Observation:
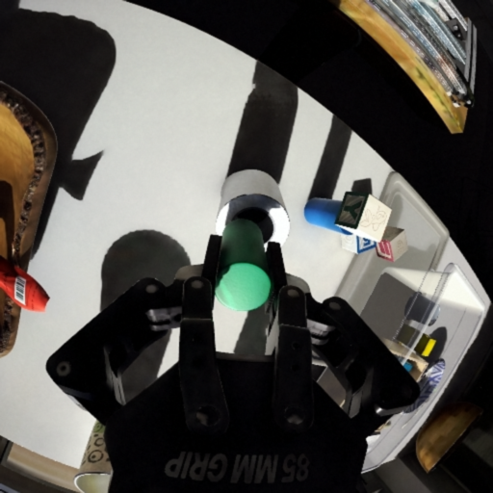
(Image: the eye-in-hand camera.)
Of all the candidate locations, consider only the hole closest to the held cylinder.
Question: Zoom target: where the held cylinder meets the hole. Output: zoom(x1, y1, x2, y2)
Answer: zoom(160, 190, 310, 340)
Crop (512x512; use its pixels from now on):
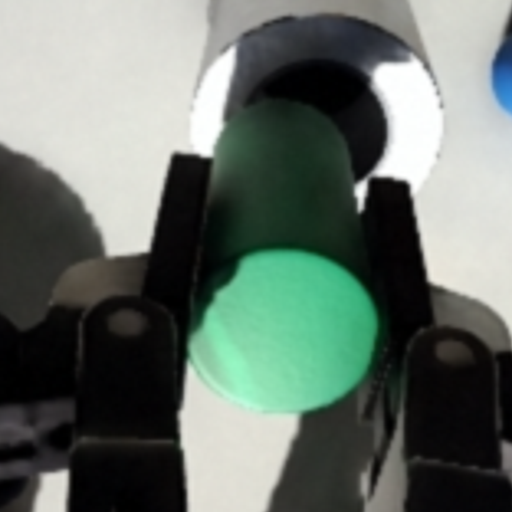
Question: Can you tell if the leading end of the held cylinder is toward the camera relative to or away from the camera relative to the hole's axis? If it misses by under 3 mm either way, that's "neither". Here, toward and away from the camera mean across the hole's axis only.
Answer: Away
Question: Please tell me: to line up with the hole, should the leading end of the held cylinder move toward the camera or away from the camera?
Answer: Toward
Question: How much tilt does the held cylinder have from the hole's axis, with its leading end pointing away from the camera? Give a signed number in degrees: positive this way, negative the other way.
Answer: 9
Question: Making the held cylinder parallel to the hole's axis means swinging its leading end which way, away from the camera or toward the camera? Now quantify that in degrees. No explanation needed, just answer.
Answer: Toward, 9°
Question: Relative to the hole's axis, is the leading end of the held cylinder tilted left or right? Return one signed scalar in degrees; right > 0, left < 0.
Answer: -1
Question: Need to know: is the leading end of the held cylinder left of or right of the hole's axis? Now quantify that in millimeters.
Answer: Left, 8 mm
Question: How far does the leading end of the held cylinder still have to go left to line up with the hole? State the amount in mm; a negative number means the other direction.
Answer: -8
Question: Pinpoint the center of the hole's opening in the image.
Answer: (317, 133)
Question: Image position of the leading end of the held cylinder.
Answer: (279, 166)
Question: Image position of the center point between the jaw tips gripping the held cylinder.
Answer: (282, 214)
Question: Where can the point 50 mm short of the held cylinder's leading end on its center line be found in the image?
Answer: (279, 293)
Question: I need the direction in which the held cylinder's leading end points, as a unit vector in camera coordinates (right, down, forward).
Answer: [-0.02, -0.41, 0.91]
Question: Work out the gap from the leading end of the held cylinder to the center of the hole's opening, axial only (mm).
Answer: 6 mm
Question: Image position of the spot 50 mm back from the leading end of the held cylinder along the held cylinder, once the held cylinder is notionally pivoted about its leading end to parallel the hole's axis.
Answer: (276, 333)
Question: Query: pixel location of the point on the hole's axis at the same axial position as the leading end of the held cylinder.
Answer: (317, 147)
